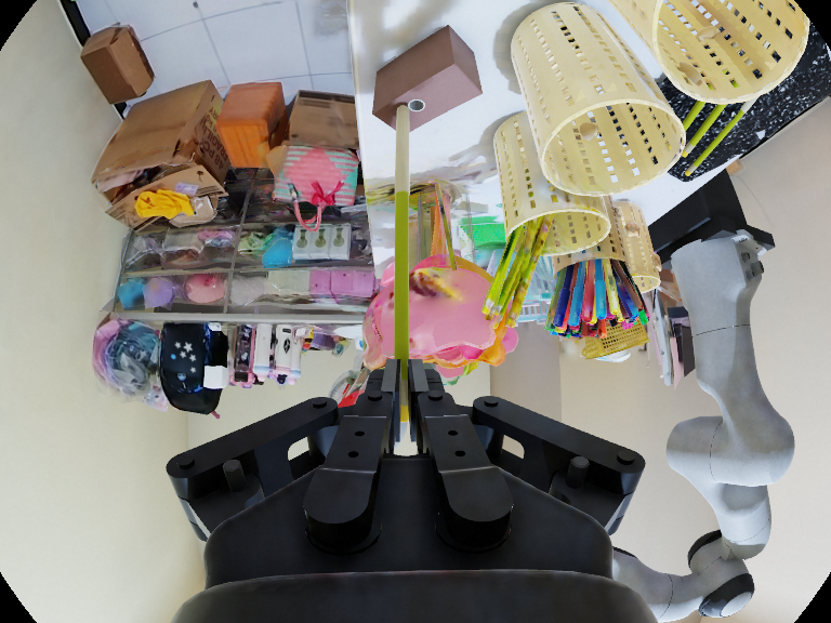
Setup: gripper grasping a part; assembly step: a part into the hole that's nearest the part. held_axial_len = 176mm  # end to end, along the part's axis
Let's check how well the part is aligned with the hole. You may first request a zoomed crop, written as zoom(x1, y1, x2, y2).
zoom(330, 70, 440, 180)
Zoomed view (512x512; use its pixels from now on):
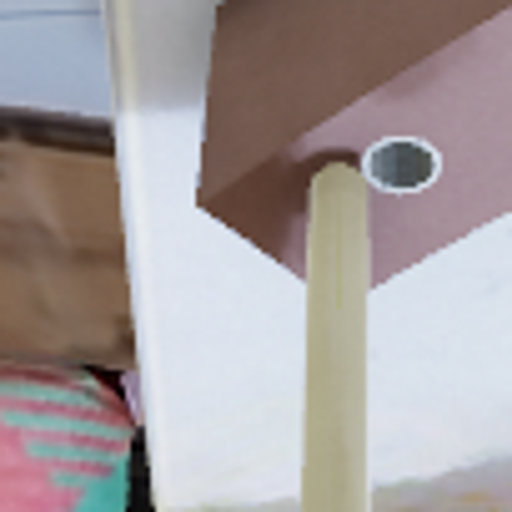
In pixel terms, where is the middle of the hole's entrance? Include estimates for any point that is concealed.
x=401, y=165
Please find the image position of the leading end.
x=339, y=176
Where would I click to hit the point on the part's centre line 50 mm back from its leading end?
x=335, y=484
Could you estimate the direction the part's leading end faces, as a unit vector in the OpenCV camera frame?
[-0.01, -0.99, 0.17]
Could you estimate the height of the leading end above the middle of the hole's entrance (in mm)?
3 mm
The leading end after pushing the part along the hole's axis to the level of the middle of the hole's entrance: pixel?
x=339, y=162
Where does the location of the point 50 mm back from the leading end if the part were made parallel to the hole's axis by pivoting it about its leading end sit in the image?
x=333, y=468
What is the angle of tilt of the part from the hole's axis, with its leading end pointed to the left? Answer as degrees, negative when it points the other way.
0.2
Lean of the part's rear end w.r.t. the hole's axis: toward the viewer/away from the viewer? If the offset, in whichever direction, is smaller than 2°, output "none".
away
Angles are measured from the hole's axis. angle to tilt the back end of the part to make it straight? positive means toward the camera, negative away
+3.9°
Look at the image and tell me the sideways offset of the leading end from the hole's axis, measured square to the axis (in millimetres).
8 mm
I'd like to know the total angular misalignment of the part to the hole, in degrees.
3.9°
